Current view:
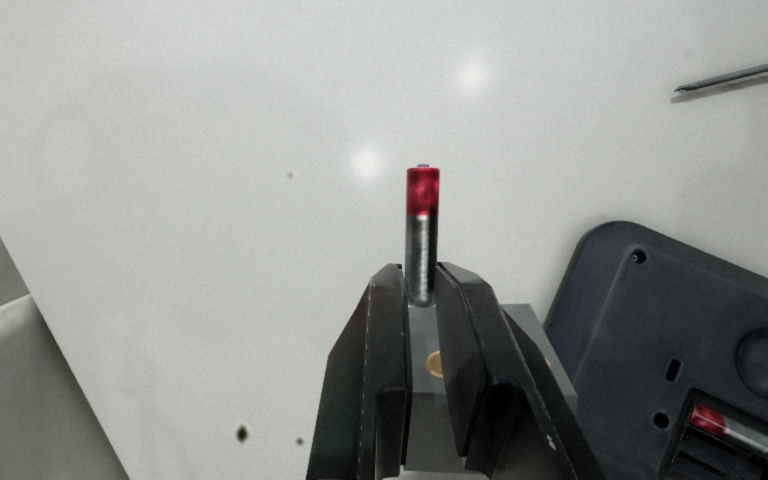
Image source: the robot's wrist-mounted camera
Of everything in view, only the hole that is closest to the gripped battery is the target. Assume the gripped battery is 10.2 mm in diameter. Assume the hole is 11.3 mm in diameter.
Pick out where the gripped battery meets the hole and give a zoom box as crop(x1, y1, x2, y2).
crop(310, 150, 550, 390)
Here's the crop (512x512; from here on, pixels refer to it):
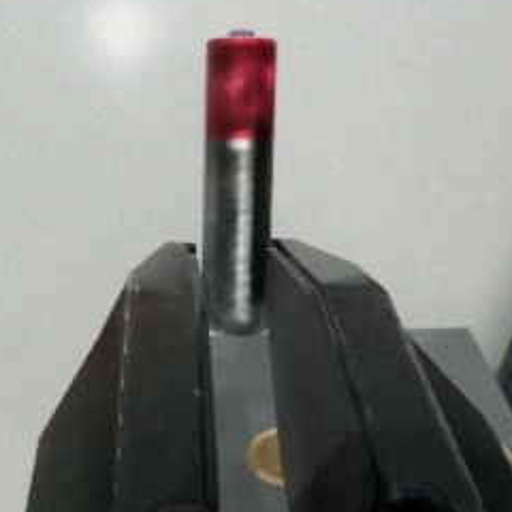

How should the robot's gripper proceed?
Swing the gripped battery's back end 6° left and 14° closer to the camera, pivoting on its leading end. Shift the gripped battery 6.9 mm right and 1.1 mm farther from the camera. Then guide it straight in.

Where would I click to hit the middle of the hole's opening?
[288, 454]

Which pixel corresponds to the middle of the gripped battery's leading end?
[234, 328]

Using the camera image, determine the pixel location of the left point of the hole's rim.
[253, 456]

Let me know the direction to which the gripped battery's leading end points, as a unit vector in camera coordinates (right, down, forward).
[-0.01, 0.99, 0.12]

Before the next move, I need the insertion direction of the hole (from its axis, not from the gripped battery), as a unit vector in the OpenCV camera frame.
[0.12, 0.93, 0.34]

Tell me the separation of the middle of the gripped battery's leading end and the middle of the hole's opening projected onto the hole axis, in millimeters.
25.0

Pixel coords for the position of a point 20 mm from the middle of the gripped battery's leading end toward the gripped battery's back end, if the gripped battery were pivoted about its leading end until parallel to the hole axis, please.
[222, 206]

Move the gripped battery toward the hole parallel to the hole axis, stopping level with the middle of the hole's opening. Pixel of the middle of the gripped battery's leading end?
[246, 460]
